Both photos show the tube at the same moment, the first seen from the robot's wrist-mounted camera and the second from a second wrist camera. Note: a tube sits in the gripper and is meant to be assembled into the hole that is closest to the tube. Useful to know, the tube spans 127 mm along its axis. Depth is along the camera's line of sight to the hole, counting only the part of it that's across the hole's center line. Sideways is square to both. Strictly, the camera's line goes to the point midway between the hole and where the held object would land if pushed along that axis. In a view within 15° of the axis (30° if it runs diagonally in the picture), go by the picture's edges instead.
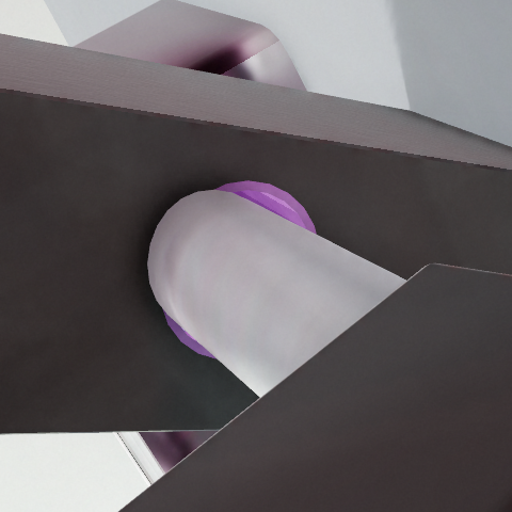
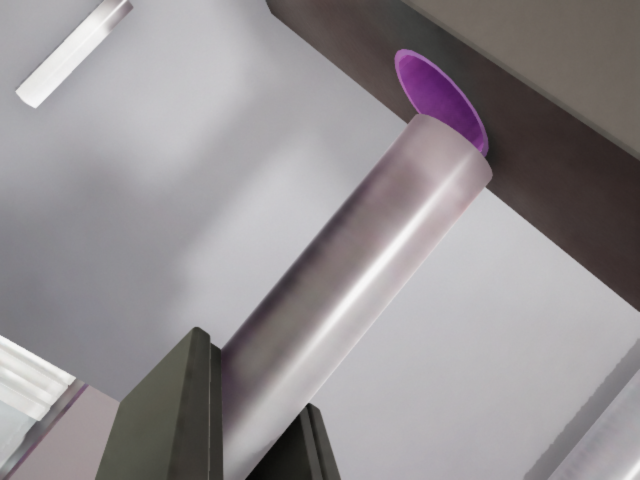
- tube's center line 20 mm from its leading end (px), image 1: (272, 301)
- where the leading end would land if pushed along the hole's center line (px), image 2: (467, 133)
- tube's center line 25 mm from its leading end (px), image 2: (379, 236)
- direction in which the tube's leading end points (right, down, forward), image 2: [0.64, -0.77, 0.04]
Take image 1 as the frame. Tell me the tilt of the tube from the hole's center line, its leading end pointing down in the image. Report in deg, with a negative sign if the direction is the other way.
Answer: +1
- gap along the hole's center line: 3 mm
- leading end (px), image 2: (456, 142)
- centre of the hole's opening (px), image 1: (243, 273)
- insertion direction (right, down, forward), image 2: [0.74, -0.66, 0.05]
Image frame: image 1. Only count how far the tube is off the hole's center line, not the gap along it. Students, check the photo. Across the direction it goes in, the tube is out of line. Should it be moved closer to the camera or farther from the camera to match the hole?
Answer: Farther
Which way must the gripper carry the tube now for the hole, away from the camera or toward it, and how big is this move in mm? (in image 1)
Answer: Away from the camera, 8 mm.
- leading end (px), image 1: (211, 259)
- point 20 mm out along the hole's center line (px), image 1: (318, 327)
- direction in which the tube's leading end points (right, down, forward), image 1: [-0.37, -0.30, 0.88]
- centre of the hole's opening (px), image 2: (439, 106)
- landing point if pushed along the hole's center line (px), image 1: (202, 252)
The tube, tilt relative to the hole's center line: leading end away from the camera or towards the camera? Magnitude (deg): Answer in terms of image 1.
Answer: 9° away
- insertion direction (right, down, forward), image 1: [-0.46, -0.38, 0.80]
